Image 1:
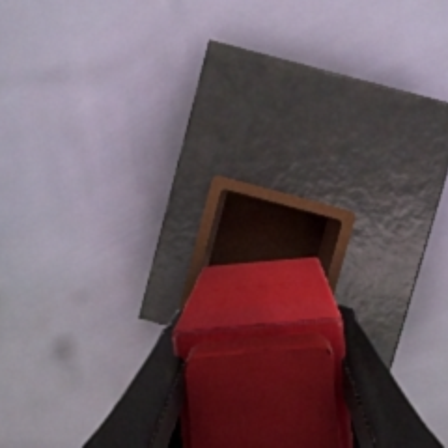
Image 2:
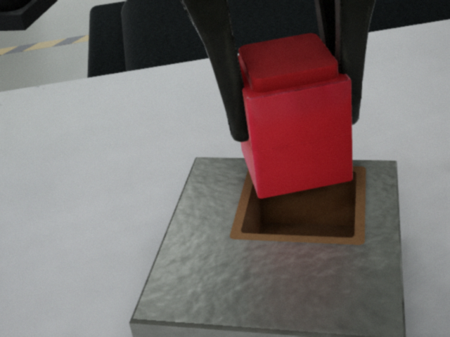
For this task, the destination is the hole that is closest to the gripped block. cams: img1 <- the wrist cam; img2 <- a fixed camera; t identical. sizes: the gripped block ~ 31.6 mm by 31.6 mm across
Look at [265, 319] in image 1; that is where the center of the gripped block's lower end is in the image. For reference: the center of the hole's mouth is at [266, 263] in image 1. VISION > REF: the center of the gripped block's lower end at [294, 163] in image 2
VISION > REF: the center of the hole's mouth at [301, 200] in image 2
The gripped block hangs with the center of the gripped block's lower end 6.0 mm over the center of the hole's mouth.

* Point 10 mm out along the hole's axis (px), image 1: [265, 276]
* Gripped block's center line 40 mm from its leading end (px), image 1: [264, 420]
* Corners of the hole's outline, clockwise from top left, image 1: [221, 187], [343, 220], [310, 338], [190, 306]
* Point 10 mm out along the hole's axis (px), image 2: [300, 176]
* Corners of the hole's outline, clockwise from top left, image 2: [256, 169], [356, 171], [354, 237], [240, 232]
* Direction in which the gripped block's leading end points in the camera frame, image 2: [0.12, 0.82, 0.56]
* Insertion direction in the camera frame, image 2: [0.10, 0.82, 0.56]
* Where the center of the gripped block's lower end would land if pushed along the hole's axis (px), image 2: [295, 177]
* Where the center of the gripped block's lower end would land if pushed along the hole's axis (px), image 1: [265, 309]
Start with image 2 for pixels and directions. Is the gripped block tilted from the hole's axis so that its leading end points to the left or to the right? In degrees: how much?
Right, 1°
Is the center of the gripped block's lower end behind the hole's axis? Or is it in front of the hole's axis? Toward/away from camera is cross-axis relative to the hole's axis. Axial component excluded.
Behind
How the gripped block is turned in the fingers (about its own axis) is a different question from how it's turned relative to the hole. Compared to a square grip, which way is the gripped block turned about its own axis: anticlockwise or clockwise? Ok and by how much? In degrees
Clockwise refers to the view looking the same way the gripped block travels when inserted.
Anticlockwise, 5°
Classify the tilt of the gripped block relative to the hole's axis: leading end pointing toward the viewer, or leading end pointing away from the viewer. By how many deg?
0°
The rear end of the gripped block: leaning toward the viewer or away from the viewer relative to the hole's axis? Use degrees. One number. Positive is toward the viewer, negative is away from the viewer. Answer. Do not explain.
0
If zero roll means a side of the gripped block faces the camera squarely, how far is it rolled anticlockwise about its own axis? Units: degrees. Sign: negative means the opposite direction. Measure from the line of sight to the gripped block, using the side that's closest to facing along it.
12
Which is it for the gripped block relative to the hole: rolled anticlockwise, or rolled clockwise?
Anticlockwise
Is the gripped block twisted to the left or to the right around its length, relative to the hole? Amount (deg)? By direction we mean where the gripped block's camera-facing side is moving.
Right, 20°
